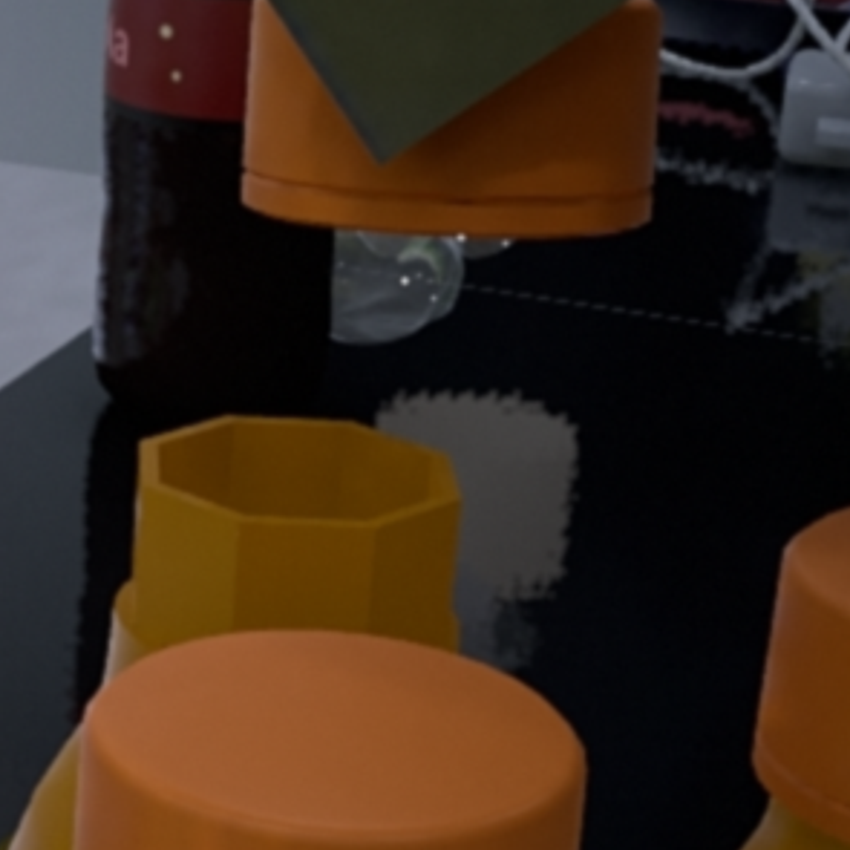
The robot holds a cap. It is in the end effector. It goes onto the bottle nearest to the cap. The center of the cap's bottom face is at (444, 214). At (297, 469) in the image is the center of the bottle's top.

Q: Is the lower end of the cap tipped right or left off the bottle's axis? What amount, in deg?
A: Right, 2°
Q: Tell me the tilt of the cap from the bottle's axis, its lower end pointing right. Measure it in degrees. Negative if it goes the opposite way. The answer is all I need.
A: 2
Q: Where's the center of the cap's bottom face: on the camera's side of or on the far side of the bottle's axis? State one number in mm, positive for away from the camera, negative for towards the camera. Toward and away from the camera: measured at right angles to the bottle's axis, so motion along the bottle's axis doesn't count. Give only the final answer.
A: 9.5
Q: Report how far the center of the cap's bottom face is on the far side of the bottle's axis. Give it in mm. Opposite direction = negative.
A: 9.5
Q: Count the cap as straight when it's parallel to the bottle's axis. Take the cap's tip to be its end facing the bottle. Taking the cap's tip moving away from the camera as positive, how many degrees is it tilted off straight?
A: -8°
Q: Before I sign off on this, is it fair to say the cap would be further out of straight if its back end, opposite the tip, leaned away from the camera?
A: Yes
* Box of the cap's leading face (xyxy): [243, 190, 649, 240]
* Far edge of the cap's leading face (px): (443, 192)
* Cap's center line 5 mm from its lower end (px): (447, 151)
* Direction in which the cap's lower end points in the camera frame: [-0.03, 0.97, 0.23]
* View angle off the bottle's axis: 70°
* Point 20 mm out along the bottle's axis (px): (315, 227)
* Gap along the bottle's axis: 19.3 mm
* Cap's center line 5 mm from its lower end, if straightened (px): (449, 153)
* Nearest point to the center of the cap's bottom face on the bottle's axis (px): (315, 236)
